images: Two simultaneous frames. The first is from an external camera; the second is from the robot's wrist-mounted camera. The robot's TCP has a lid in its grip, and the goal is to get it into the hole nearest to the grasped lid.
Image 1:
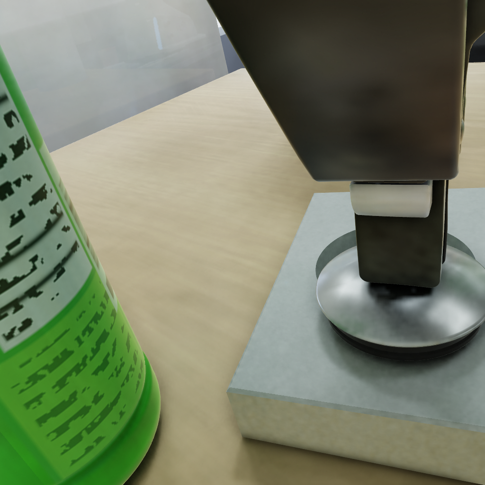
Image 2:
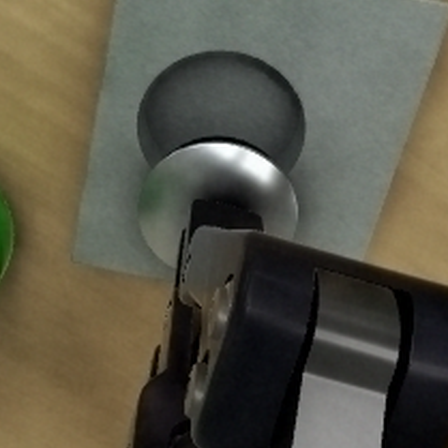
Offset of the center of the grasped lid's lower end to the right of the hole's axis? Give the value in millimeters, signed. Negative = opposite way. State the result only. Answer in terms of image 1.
2.2
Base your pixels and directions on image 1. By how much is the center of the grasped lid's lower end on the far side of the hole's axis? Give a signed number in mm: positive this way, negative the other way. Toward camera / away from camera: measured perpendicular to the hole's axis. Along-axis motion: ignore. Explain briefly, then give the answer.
Image 1: leading end at (400, 305), hole at (391, 263)
Image 2: leading end at (218, 197), hole at (220, 130)
Let g be the gap along the axis, d the offset away from image 1's camera, and s the offset to the right in image 1
s ≈ 2.2 mm
In image 1 it looks -13.2 mm out along the axis: 0.8 g + 0.6 d = -13.2
In image 2 it looks 22.0 mm out along the axis: 0.48 g - 0.88 d + 0.06 s = 22.0
Solving: g = 1.5 mm, d = -24.0 mm
=> -24.0
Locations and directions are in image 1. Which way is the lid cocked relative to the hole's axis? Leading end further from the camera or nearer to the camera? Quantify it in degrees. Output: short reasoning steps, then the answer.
Leading end at (400, 305)
10 mm back along its center line: (399, 279)
If it were straight, that would be at (399, 280)
The difference has a component of 0.2 px further from the camera
At about 2.09 px/mm, that's 0.2 / 2.09 = 0.1 mm
Its rear end leans asin(0.1 / 10) = 1° that way, so its leading end points nearer to the camera
=> nearer, 1°
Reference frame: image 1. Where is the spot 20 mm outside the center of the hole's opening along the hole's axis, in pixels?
(389, 215)
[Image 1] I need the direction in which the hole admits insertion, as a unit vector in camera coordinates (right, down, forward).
[0.21, 0.83, 0.52]
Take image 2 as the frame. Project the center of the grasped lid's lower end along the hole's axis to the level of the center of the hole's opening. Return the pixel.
(218, 195)
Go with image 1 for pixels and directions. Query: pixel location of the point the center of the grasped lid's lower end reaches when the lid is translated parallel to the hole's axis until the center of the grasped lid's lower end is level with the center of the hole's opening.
(400, 308)
